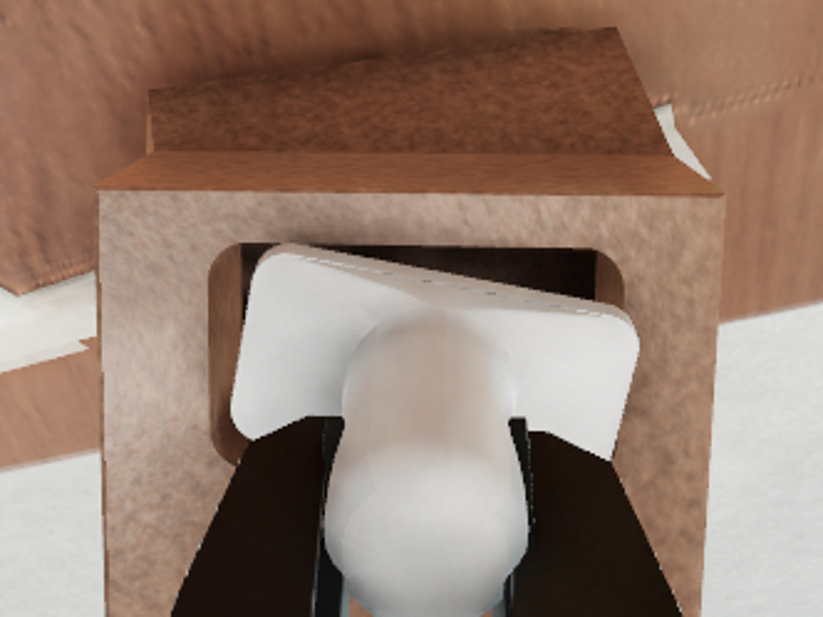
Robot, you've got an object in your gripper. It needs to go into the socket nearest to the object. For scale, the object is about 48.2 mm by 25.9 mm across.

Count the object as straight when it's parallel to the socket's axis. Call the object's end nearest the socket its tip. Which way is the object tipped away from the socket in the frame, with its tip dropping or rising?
rising
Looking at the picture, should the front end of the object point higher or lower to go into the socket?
lower
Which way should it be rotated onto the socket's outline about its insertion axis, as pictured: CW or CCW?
CCW
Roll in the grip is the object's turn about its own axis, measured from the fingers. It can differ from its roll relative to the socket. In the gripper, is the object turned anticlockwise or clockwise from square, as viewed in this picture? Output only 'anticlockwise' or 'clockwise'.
clockwise
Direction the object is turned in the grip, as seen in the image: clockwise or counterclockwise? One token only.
clockwise
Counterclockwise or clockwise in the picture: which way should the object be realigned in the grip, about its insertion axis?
counterclockwise
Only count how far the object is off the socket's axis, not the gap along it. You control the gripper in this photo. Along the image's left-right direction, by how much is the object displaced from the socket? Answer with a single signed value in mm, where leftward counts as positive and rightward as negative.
-2.5 mm
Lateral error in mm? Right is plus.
2.5 mm
